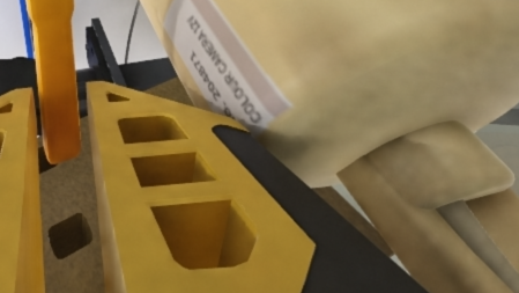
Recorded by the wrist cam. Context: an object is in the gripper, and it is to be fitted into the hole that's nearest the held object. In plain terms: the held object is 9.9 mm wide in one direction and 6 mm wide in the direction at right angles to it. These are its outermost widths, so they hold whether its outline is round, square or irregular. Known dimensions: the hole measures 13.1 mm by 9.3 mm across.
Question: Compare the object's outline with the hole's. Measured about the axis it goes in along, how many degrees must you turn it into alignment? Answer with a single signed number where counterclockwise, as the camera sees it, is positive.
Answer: +7 degrees

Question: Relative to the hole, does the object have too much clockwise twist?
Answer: Yes.

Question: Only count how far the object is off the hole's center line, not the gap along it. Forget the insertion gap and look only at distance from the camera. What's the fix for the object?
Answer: Move it toward the camera.

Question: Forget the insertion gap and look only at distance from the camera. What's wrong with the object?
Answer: Too far from the camera.

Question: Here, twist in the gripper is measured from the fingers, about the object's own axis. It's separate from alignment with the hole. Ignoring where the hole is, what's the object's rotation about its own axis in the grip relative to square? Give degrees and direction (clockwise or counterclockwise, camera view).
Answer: 14° counterclockwise

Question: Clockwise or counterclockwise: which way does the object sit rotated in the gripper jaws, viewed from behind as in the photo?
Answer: Counterclockwise

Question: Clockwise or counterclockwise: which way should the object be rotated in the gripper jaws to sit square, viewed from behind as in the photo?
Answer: Clockwise

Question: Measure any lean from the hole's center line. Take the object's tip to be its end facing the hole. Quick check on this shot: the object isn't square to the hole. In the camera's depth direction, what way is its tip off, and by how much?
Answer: Toward the camera, 3°
